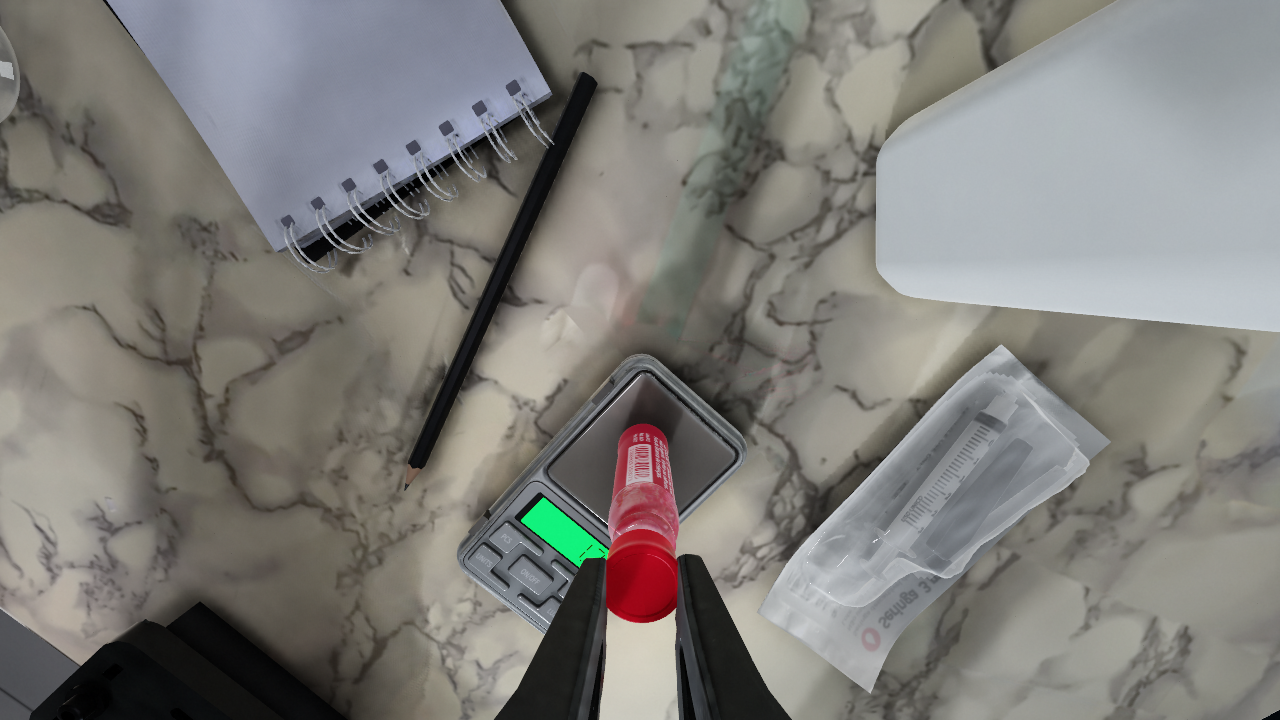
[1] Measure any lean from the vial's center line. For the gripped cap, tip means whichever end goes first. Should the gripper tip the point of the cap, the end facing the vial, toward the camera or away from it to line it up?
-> Toward the camera
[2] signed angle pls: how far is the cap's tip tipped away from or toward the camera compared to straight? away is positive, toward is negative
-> +4°
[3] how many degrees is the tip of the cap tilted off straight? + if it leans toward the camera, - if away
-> -4°
